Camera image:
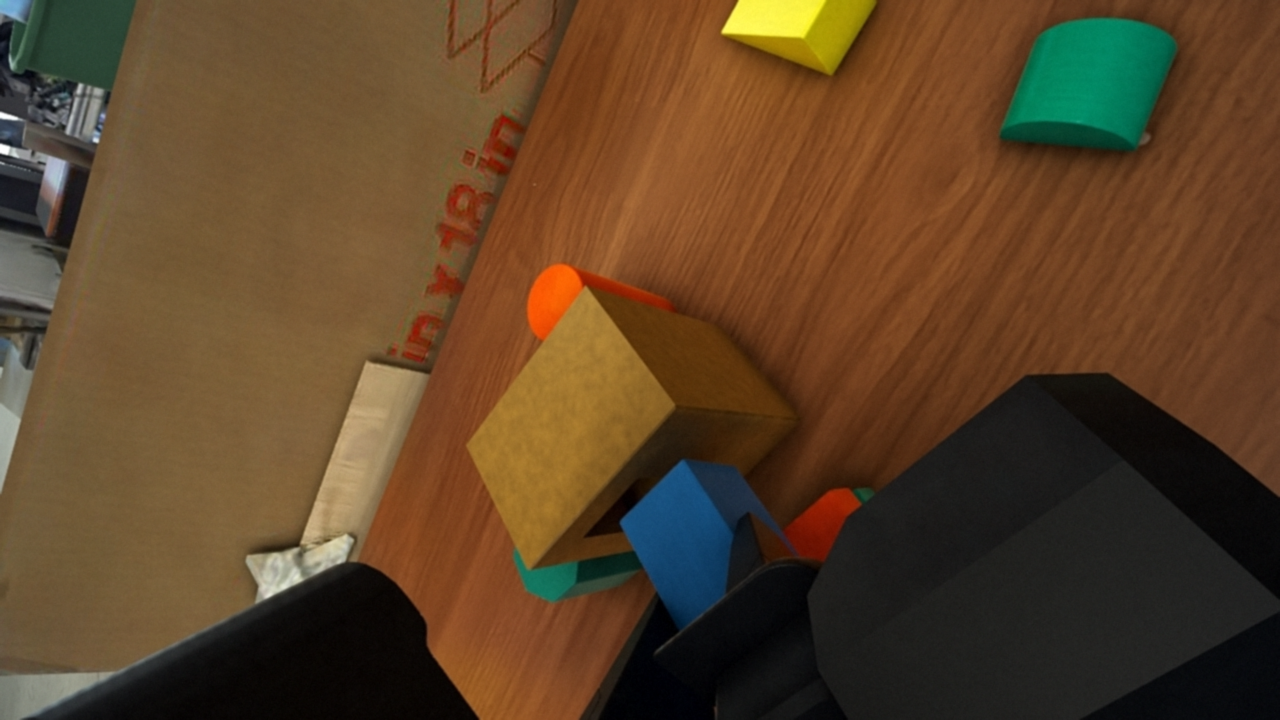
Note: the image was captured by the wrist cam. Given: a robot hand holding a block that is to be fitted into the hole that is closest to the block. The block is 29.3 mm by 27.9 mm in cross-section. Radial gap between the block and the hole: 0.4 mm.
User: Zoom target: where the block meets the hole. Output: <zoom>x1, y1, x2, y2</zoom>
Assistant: <zoom>490, 330, 790, 630</zoom>
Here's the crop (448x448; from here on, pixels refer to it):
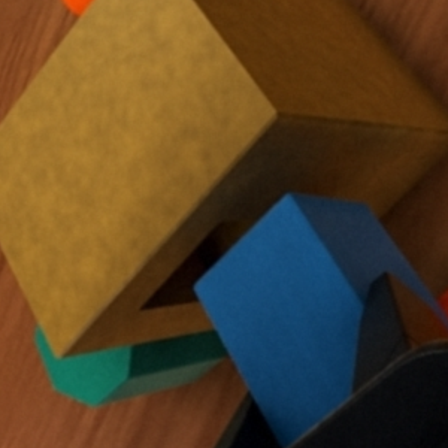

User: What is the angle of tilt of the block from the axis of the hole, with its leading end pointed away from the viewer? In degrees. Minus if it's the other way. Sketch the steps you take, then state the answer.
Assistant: Leading end at [281, 242]
20 mm back along its center line: [336, 328]
If it were straight, that would be at [339, 327]
The difference has a component of 1.3 px toward the viewer
At about 1.29 px/mm, that's 1.3 / 1.29 = 1.0 mm
Its rear end leans asin(1.0 / 20) = 3° that way, so its leading end points away from the viewer
Final answer: 3

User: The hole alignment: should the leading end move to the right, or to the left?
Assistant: Left

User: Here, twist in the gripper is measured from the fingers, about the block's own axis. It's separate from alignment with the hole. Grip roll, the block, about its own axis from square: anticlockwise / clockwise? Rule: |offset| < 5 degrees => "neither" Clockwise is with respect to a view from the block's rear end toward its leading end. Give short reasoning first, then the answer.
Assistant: Across its leading end, its midline runs from [236, 285] to [328, 196]
Square in the fingers, that would run from [237, 285] to [327, 196]
So it's rolled about 1° clockwise
Final answer: neither

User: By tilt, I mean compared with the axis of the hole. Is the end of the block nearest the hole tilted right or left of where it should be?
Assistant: right

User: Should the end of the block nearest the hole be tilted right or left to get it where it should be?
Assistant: left

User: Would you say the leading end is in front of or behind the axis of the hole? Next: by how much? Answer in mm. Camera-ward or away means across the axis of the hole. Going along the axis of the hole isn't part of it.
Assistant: In front, 14.6 mm

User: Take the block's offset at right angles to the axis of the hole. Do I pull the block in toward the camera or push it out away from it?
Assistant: Push it out away from the camera, 14.6 mm.

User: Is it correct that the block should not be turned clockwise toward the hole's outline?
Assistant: Yes

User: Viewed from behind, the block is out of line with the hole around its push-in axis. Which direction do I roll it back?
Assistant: Counterclockwise

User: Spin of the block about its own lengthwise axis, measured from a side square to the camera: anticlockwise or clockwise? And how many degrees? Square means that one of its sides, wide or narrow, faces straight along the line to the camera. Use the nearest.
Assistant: Anticlockwise, 27 degrees
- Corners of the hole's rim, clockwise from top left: [219, 221], [303, 217], [226, 297], [137, 311]
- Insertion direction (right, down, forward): [-0.52, -0.69, 0.51]
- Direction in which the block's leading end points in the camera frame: [-0.47, -0.68, 0.55]
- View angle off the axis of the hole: 70 degrees
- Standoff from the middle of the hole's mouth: 8.6 mm
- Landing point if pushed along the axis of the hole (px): [258, 208]
